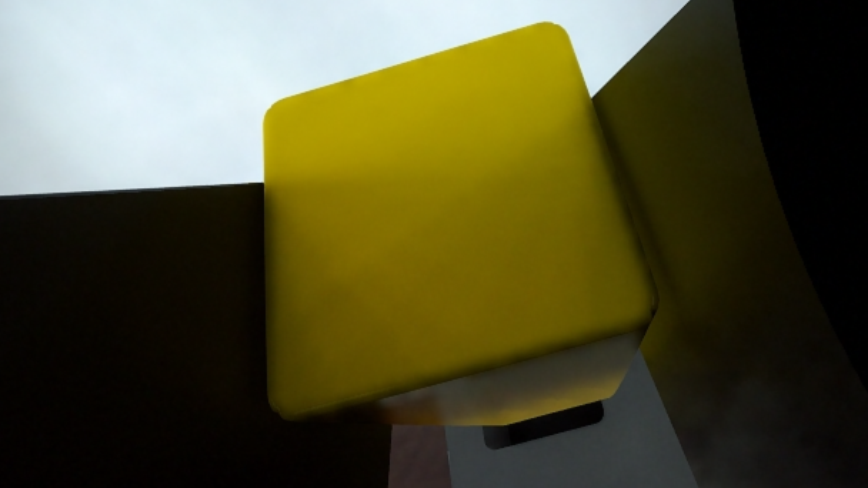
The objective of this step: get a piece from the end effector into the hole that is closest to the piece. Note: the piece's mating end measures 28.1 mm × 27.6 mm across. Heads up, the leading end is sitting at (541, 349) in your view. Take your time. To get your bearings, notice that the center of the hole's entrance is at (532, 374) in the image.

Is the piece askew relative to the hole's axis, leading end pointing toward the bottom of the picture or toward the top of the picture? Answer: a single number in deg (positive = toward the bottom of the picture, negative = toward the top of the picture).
-8
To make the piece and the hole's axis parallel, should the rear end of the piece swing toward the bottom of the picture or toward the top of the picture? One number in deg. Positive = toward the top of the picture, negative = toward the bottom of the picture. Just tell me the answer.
+8
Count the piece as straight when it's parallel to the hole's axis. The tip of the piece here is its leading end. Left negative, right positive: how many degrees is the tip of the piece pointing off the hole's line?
-4°
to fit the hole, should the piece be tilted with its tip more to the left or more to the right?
right
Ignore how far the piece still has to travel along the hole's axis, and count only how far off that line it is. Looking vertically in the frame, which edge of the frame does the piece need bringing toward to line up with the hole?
The top edge
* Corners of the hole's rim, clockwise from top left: (468, 334), (574, 304), (607, 420), (486, 452)
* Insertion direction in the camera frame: [0.20, 0.47, 0.86]
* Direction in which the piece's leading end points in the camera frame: [0.12, 0.35, 0.93]
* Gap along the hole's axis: 26.1 mm
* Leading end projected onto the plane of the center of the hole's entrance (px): (559, 377)
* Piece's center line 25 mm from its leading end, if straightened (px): (517, 310)
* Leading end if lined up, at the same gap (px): (510, 347)
